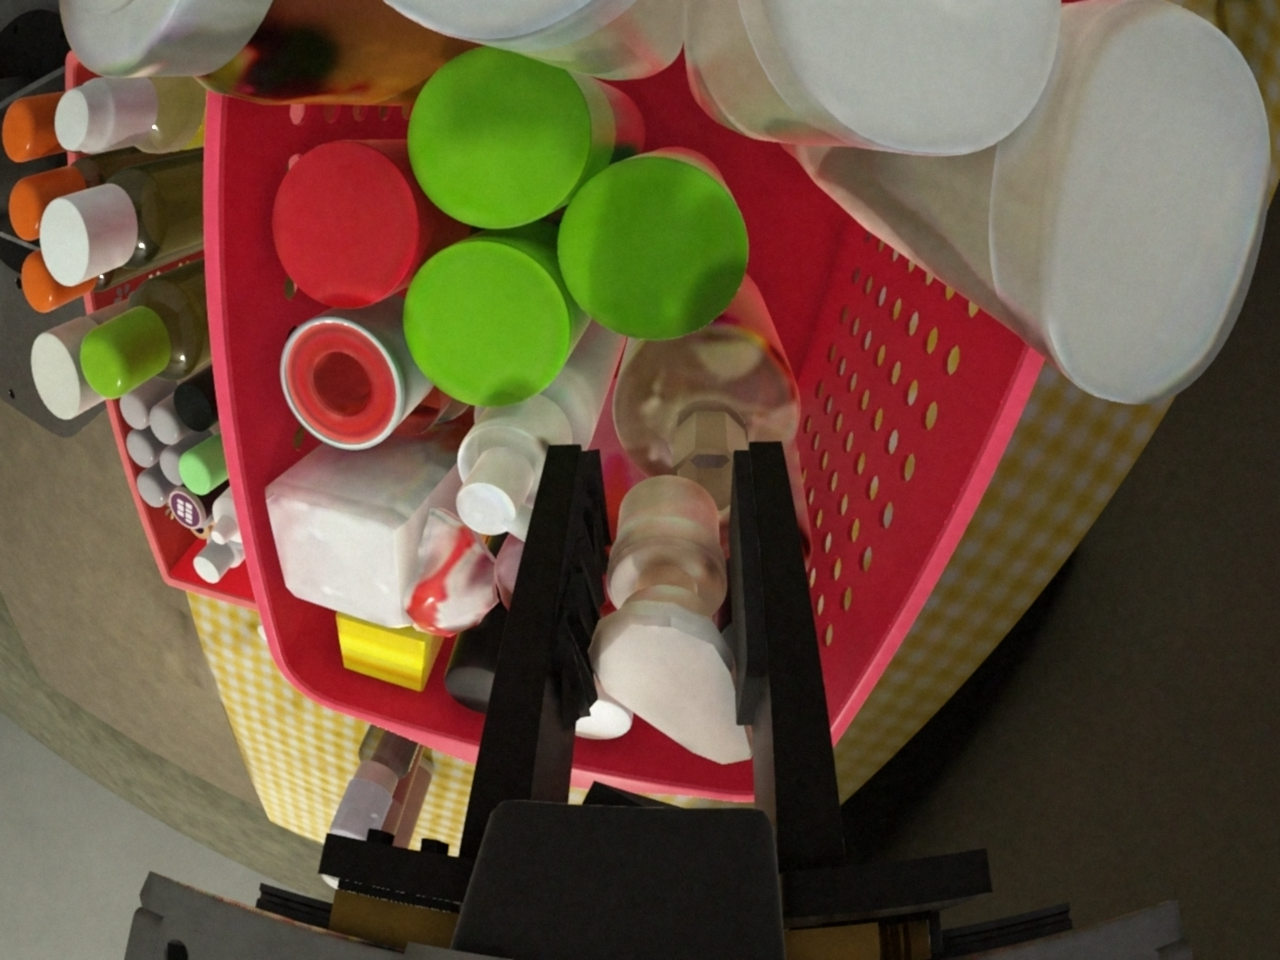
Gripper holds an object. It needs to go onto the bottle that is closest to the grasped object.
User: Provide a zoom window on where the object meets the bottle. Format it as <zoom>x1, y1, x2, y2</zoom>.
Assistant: <zoom>470, 430, 770, 730</zoom>
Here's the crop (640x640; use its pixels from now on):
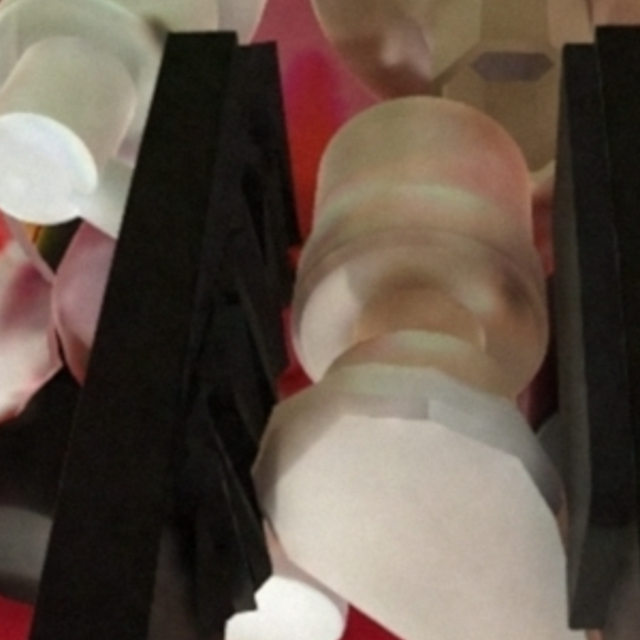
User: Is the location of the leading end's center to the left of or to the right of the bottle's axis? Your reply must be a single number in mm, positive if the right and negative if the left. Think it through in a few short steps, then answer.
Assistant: Leading end at x=423, y=188, bottle at x=512, y=114
Gap along the axis ≈ 7.7 mm
Pushed straight on, it lands at x=427, y=150
Its miss has a component of 82.8 px to the left
Scale that way ≈ 8.69 px/mm
Offset = 82.8 / 8.69 = 9.5 mm
Final answer: -9.5
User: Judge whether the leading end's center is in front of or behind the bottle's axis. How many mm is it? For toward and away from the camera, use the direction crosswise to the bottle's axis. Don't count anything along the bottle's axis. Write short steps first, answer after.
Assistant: Leading end at x=423, y=188, bottle at x=512, y=114
Gap along the axis ≈ 7.7 mm
Pushed straight on, it lands at x=427, y=150
Its miss has a component of 40.4 px away from the viewer
Scale that way ≈ 7.38 px/mm
Offset = 40.4 / 7.38 = 5.5 mm
Final answer: 5.5 mm behind
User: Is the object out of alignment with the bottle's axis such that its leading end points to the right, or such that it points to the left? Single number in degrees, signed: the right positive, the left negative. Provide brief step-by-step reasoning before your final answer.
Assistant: Leading end at x=423, y=188
30 mm back along its center line: x=408, y=367
If it were straight, that would be at x=405, y=368
The difference has a component of 3.2 px to the right
At about 10.67 px/mm, that's 3.2 / 10.67 = 0.3 mm
Its rear end leans asin(0.3 / 30) = 1° that way, so its leading end points to the left
Final answer: -1
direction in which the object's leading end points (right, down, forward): [0.08, -0.51, 0.86]
